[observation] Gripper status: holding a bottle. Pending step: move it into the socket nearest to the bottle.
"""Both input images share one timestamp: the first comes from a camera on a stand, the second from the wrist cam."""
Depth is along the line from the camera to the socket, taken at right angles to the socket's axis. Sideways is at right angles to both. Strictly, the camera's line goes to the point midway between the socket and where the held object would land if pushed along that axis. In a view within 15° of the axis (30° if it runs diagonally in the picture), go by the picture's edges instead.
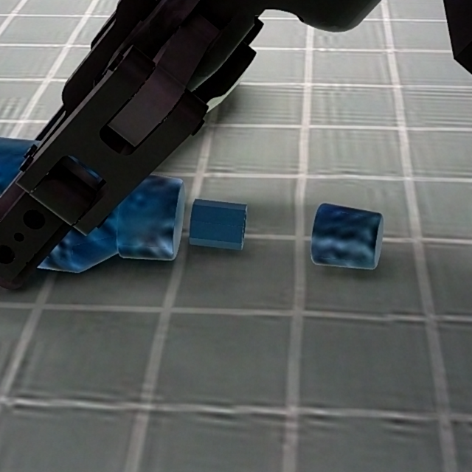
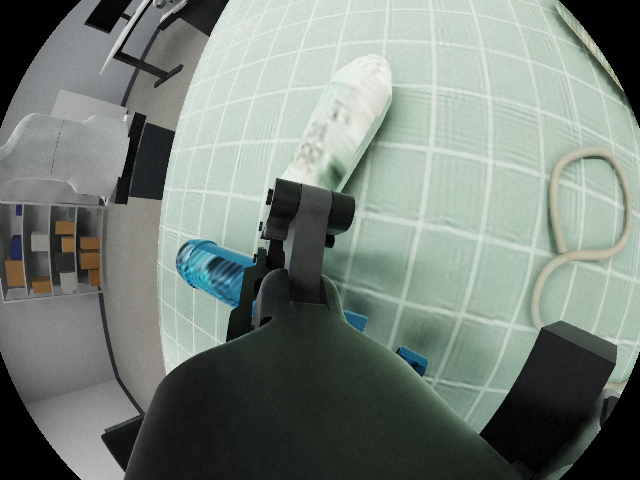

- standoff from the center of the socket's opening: 24.9 mm

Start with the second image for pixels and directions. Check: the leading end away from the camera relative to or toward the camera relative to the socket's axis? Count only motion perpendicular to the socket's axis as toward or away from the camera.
away

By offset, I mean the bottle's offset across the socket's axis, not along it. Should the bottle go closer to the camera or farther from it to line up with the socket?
Closer

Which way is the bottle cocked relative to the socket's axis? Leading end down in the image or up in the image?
up

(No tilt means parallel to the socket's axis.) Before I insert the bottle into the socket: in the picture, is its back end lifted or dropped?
Dropped
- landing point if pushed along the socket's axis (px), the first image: (320, 237)
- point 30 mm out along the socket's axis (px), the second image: (349, 336)
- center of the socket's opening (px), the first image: (316, 233)
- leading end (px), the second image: (364, 328)
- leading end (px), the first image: (244, 227)
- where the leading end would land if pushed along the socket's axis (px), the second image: (400, 346)
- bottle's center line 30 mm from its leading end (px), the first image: (151, 216)
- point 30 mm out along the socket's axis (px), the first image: (223, 220)
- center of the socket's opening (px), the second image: (393, 358)
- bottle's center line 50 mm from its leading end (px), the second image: (291, 302)

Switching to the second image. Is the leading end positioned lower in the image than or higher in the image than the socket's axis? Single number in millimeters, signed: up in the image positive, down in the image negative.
8.5

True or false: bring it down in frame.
True
